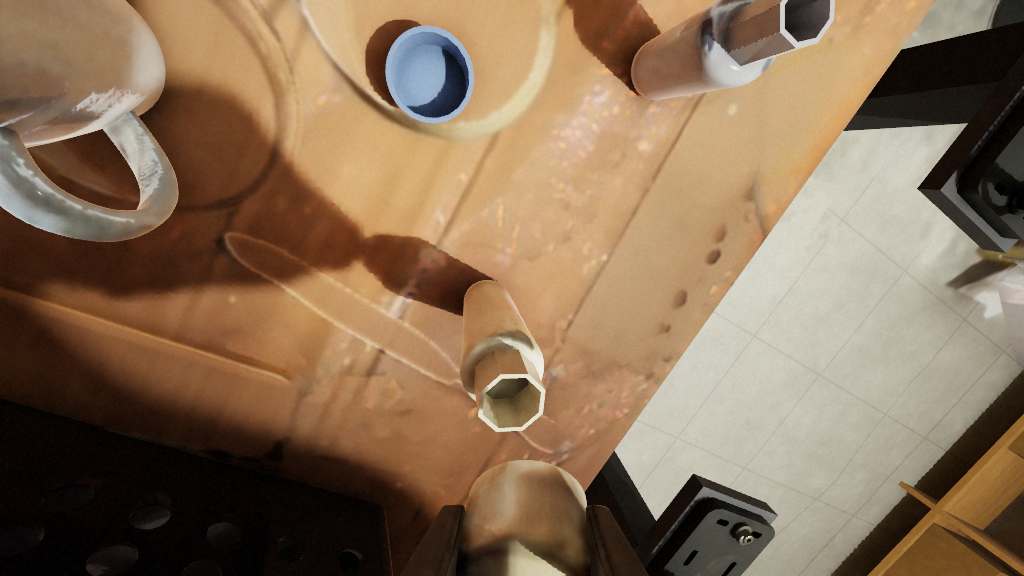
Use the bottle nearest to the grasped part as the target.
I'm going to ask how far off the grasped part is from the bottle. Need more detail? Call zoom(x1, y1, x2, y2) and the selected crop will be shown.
zoom(390, 266, 700, 576)
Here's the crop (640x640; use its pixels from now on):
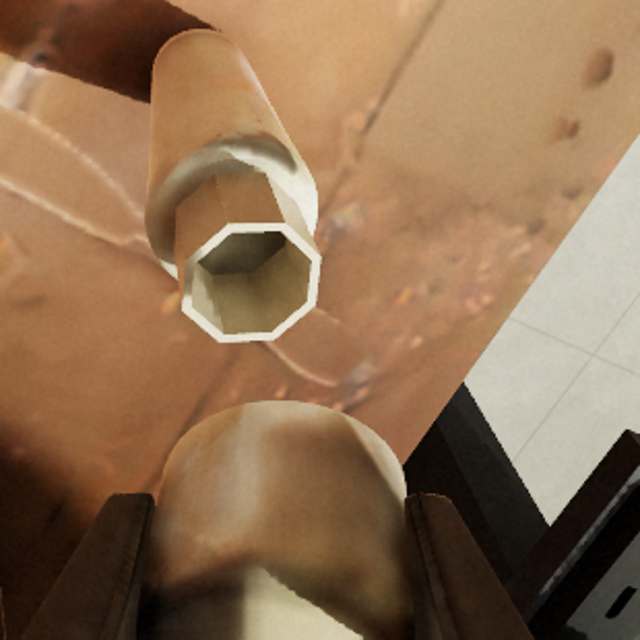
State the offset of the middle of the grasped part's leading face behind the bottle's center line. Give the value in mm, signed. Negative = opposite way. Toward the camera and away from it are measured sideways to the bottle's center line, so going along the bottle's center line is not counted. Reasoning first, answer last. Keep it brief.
Leading end at (283, 483), bottle at (251, 283)
Gap along the axis ≈ 33.8 mm
Pushed straight on, it lands at (238, 303)
Its miss has a component of 15.6 px away from the viewer
Scale that way ≈ 5.44 px/mm
Offset = 15.6 / 5.44 = 2.9 mm
So: 2.9
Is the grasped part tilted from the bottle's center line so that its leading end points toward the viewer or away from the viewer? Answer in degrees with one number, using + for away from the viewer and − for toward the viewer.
0
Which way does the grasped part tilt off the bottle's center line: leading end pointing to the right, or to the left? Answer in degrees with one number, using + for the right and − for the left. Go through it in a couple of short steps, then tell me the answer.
Leading end at (283, 483)
10 mm back along its center line: (278, 568)
If it were straight, that would be at (302, 563)
The difference has a component of 24.5 px to the left
At about 9.74 px/mm, that's 24.5 / 9.74 = 2.5 mm
Its rear end leans asin(2.5 / 10) = 14° that way, so its leading end points to the right
So: 14
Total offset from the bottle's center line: 4.0 mm
